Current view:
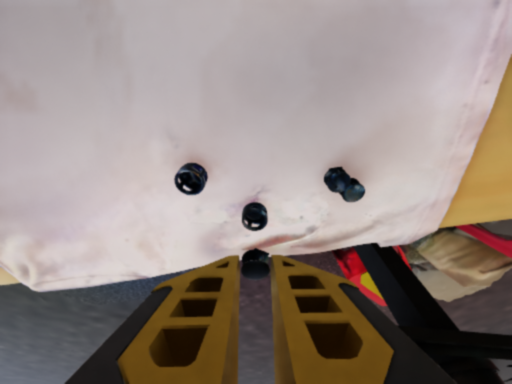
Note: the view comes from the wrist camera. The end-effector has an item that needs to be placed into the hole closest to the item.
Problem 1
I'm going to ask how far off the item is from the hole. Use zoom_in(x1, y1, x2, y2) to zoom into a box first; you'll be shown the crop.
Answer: zoom_in(200, 170, 320, 290)
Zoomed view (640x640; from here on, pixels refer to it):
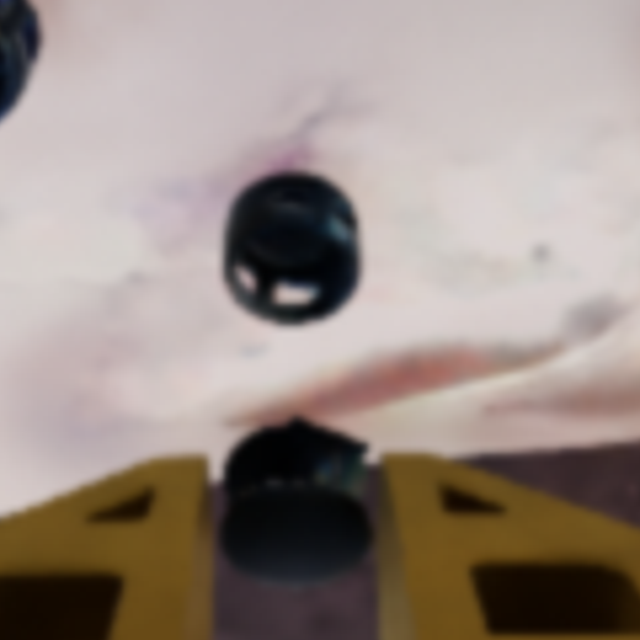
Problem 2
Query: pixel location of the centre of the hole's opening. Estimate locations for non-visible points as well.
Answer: (292, 276)
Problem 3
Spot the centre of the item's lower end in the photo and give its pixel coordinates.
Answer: (295, 470)
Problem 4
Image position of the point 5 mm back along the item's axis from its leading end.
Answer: (295, 517)
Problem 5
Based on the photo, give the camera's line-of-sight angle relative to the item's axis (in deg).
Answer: 51°
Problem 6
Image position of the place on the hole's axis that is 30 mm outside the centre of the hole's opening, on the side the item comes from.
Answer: (293, 490)
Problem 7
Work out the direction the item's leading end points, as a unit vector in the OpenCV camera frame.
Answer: [-0.01, -0.53, 0.85]
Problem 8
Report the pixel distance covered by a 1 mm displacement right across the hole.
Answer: 8.6
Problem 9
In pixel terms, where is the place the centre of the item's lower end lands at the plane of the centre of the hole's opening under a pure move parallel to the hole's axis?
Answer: (293, 264)
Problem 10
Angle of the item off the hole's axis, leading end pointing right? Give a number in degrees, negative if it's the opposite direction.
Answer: 0
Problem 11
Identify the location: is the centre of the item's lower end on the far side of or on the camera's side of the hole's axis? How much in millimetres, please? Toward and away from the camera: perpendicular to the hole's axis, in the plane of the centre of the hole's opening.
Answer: camera's side, 2 mm
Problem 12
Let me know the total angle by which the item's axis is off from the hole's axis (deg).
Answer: 1°
